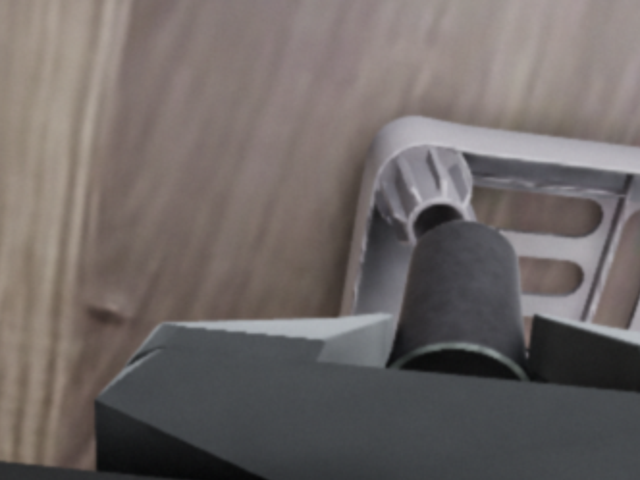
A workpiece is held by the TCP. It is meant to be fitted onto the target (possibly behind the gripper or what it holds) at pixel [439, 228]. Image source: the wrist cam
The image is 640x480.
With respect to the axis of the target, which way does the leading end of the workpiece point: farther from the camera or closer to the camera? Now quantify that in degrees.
4.1 degrees closer
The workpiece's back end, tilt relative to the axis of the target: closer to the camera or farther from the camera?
farther
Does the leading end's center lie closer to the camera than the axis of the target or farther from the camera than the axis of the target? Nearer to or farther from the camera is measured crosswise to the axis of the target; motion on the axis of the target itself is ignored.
farther
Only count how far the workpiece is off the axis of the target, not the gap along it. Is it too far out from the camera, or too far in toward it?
Too far out from the camera, 3 mm.
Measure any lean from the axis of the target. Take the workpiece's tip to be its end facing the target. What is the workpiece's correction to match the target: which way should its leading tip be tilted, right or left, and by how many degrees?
Left, 14.9 degrees
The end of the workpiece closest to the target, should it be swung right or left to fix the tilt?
It should be swung left.
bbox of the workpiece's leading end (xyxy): [411, 216, 518, 301]
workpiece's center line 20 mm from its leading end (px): (460, 324)
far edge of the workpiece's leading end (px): (480, 300)
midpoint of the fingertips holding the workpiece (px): (459, 347)
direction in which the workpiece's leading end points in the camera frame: [0.08, -0.63, 0.77]
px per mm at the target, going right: 4.6
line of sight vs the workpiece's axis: 38.1 degrees
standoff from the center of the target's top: 11 mm
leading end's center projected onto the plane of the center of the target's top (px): (455, 236)
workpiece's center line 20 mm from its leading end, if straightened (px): (484, 311)
